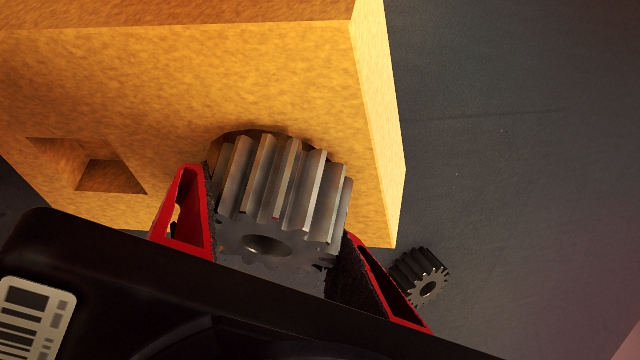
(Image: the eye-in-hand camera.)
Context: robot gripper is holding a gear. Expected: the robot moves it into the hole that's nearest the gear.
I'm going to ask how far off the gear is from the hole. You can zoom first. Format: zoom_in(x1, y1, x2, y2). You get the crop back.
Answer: zoom_in(140, 0, 480, 340)
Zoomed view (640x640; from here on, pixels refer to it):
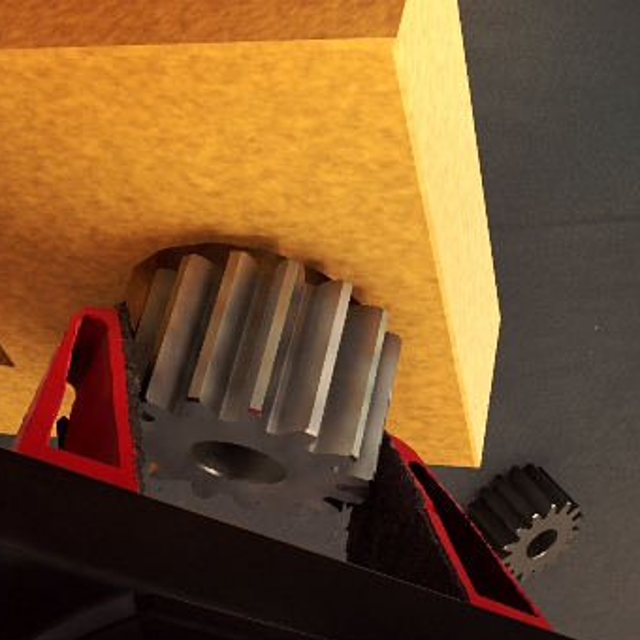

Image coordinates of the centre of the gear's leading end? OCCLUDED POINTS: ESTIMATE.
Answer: (274, 322)

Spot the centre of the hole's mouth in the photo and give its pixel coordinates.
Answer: (250, 328)

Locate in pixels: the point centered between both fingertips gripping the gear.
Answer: (249, 375)

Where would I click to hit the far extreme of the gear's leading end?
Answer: (258, 374)

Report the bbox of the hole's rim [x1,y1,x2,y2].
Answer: [121, 243, 379, 400]

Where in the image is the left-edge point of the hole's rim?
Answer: (121, 292)

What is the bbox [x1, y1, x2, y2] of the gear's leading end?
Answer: [150, 248, 400, 383]

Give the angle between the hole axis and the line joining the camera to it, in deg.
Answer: 57°

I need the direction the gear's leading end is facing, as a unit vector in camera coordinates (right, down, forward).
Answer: [0.20, -0.86, 0.46]

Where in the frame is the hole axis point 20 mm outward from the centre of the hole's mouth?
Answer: (221, 429)

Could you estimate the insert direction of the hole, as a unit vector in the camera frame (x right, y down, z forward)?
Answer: [0.19, -0.81, 0.55]

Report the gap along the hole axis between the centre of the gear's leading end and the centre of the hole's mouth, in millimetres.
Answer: 2.4 mm

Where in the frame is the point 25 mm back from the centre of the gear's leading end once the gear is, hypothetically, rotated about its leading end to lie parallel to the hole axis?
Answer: (238, 454)

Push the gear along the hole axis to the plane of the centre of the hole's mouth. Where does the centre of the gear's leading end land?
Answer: (277, 311)

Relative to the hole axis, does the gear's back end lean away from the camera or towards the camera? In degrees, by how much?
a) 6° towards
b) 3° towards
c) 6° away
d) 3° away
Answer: c

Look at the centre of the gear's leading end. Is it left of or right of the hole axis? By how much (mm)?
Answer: Right, 3.6 mm

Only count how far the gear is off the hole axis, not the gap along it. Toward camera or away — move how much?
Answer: 7.3 mm away from the camera.

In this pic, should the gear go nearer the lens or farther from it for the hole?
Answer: Farther
